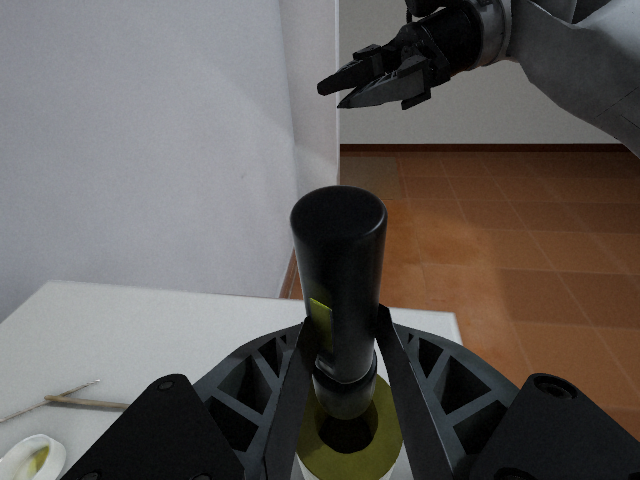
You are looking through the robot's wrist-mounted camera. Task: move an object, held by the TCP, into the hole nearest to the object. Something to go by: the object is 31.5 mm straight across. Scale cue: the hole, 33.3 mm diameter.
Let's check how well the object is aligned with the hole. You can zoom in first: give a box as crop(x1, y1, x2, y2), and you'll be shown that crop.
crop(210, 190, 480, 460)
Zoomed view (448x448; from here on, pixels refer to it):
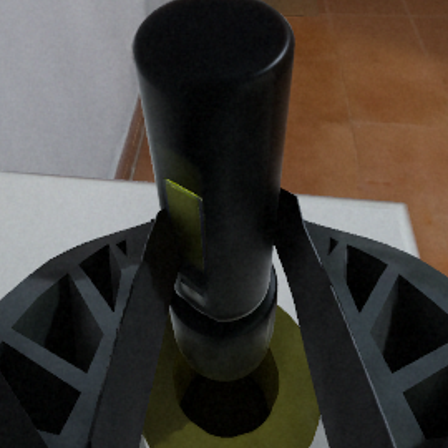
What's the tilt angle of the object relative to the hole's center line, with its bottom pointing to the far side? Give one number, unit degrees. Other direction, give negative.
3
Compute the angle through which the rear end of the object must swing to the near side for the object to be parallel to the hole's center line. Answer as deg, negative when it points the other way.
-3
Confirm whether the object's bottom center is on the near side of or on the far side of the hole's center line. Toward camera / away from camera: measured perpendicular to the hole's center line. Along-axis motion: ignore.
Far side
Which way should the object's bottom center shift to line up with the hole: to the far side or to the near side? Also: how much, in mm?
Near side, 11.2 mm
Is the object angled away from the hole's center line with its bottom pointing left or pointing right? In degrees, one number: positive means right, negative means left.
1
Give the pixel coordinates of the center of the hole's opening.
(225, 374)
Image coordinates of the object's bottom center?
(222, 329)
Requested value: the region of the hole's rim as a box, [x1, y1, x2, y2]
[172, 320, 279, 437]
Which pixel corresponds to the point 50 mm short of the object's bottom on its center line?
(220, 251)
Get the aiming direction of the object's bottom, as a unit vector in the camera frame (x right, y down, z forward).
[0.07, 0.73, 0.67]
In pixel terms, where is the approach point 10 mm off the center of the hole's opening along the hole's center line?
(225, 361)
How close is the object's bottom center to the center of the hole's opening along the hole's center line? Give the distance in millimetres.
5.9 mm
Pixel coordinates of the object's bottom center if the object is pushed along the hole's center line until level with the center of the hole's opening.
(222, 337)
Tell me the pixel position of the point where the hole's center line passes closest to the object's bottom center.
(225, 366)
